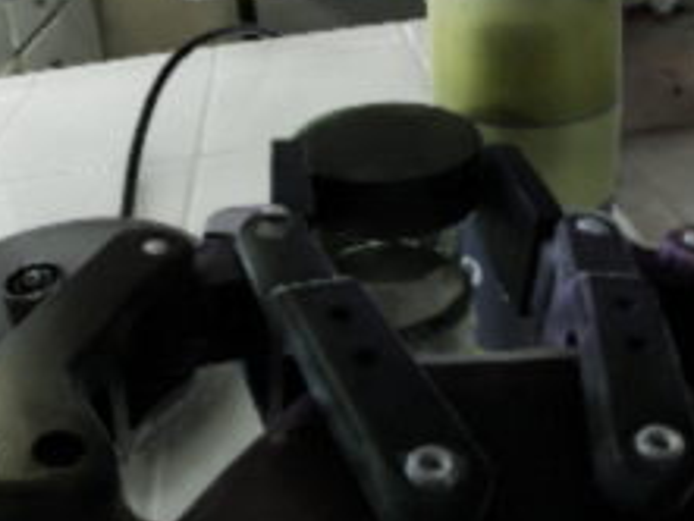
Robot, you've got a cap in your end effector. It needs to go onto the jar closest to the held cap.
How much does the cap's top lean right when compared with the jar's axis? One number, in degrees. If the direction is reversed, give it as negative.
+1
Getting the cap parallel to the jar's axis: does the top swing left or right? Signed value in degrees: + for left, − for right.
+1
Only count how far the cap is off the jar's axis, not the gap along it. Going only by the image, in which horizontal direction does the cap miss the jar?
Rightward
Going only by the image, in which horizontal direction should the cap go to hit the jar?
Leftward
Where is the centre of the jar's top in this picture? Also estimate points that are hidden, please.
[384, 241]
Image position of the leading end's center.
[387, 193]
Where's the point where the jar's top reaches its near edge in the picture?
[387, 289]
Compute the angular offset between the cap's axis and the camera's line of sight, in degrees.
61 deg
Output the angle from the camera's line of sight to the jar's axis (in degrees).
57 deg
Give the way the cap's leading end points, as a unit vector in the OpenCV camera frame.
[0.11, 0.91, 0.40]
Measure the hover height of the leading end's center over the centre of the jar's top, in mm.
12.0 mm
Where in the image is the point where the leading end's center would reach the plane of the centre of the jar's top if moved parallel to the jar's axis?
[390, 237]
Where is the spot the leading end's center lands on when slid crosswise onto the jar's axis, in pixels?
[380, 197]
